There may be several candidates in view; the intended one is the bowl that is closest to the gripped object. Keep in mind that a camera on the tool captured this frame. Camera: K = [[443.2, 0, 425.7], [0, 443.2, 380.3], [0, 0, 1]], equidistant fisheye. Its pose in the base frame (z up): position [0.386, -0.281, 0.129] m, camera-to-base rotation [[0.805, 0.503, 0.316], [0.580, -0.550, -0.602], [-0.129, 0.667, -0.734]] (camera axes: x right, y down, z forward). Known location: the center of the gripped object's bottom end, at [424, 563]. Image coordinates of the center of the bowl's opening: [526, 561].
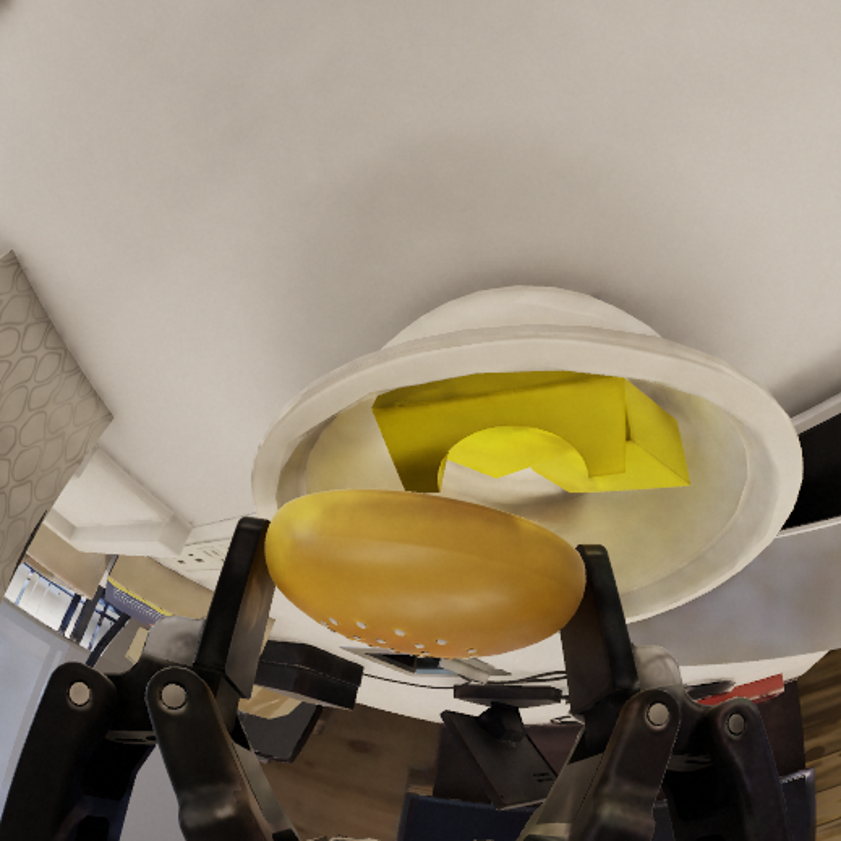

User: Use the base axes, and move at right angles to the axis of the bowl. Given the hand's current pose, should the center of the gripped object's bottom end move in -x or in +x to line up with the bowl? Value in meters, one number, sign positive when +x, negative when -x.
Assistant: 0.031
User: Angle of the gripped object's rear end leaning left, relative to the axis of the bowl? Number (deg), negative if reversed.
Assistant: 2
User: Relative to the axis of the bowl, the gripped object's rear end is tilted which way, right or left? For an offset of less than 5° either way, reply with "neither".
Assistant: neither
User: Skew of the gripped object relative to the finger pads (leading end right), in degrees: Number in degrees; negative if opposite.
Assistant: 7
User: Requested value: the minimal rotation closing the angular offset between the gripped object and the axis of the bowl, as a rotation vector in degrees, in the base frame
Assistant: [-5, -1, 0]
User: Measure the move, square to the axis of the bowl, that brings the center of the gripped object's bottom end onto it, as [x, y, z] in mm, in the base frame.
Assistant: [31.4, 2.3, 0.0]
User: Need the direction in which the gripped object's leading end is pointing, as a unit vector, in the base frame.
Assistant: [-0.02, 0.08, -1.00]
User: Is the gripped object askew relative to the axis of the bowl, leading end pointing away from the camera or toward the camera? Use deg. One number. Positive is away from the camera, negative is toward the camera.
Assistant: -4
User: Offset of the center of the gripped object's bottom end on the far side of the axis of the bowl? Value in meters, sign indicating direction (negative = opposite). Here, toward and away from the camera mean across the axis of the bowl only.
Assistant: -0.018
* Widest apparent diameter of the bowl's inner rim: 497 px
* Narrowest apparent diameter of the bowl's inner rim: 257 px
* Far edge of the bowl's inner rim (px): [505, 629]
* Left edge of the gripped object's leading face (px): [282, 540]
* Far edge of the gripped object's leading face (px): [435, 603]
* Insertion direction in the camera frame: [0.13, -0.67, 0.73]
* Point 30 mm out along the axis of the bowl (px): [523, 665]
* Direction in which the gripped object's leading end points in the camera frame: [0.16, -0.72, 0.68]
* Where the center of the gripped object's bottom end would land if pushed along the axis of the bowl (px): [430, 525]
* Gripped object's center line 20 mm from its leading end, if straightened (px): [412, 644]
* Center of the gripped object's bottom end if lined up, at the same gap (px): [525, 596]
